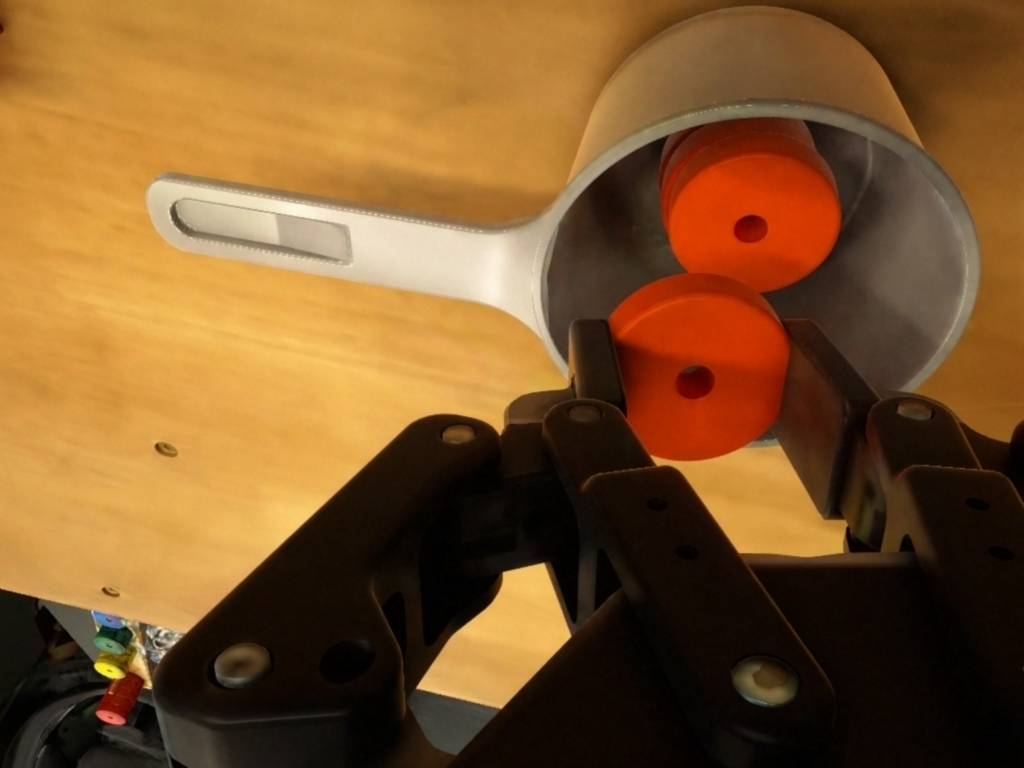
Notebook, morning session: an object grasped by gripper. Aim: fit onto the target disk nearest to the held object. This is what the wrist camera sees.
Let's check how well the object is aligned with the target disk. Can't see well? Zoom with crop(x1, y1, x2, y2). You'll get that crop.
crop(420, 120, 900, 600)
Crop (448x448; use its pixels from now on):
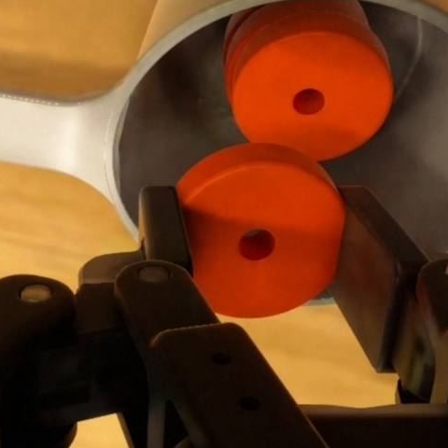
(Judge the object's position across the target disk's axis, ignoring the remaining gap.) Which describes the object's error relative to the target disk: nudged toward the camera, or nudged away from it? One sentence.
It's nudged away from the camera.
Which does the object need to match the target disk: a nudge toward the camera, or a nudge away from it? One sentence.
It needs a nudge toward the camera.
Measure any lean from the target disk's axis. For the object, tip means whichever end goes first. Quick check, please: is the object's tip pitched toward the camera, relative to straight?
No
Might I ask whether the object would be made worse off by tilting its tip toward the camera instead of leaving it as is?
No
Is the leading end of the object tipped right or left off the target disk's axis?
left
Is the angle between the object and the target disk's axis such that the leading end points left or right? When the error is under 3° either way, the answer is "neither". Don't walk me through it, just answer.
left
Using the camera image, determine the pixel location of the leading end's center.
[249, 221]
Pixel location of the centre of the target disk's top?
[310, 101]
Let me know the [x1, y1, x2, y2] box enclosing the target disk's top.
[231, 31, 393, 163]
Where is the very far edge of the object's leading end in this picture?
[256, 292]
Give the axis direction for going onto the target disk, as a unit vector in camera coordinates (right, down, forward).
[0.16, -0.69, 0.70]
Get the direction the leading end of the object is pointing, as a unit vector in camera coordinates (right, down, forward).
[0.00, -0.52, 0.85]
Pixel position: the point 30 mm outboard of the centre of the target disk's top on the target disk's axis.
[315, 182]
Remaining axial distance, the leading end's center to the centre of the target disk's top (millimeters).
38.1 mm
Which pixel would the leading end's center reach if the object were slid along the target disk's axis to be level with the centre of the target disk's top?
[252, 116]
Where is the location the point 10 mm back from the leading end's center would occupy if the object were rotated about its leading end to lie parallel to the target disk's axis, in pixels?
[249, 254]
